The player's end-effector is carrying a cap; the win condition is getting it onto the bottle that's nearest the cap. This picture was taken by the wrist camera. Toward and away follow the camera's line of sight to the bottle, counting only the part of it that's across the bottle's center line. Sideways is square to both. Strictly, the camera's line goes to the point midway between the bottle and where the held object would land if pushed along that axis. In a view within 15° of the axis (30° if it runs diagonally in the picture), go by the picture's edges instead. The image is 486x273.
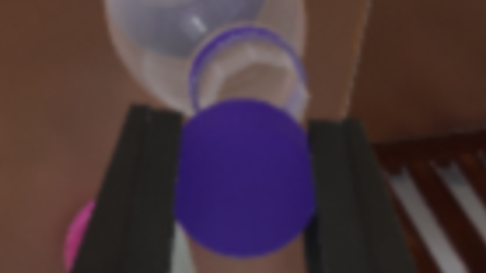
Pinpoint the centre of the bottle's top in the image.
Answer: [258, 105]
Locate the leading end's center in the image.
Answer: [242, 164]
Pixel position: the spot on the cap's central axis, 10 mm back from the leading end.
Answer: [242, 190]
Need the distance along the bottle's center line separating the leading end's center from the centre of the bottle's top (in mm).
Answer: 21.5 mm
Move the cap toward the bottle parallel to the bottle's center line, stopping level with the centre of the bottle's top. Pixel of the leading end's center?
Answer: [222, 118]
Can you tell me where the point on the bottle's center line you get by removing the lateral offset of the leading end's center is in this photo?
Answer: [282, 149]
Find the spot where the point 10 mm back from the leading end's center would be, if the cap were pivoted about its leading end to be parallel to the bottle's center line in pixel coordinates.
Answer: [253, 189]
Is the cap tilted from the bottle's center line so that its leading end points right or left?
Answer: Right
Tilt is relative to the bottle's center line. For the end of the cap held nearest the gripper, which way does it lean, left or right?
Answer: left
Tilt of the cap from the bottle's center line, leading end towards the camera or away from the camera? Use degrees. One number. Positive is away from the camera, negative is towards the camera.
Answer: 6
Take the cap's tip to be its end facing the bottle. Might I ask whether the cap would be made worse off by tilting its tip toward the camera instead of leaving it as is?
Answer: No
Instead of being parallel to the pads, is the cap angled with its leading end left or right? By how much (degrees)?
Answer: 0°
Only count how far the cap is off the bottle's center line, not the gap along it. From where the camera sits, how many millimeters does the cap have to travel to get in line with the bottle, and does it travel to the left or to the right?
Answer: 9.6 mm, to the right
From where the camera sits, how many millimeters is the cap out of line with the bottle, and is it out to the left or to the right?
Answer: 9.6 mm, to the left
